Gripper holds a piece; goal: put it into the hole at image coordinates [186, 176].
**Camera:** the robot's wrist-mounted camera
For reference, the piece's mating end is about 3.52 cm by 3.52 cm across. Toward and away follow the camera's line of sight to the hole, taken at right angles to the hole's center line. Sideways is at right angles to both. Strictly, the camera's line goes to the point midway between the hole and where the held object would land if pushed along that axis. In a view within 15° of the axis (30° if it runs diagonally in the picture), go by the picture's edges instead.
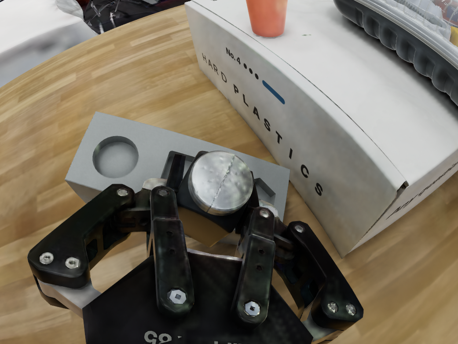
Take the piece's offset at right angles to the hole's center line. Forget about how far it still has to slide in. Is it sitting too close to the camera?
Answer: Yes
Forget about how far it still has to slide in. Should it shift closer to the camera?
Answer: No
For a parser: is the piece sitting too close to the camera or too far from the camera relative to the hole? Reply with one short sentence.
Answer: It is too close to the camera.
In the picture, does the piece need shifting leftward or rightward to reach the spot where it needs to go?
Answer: It needs shifting leftward.
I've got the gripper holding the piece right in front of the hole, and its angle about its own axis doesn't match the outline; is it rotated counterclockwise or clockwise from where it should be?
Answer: It's rotated 11° clockwise from where it should be.
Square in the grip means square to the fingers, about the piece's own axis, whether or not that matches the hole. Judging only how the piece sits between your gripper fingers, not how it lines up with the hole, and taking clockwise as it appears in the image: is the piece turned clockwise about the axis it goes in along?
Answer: Yes
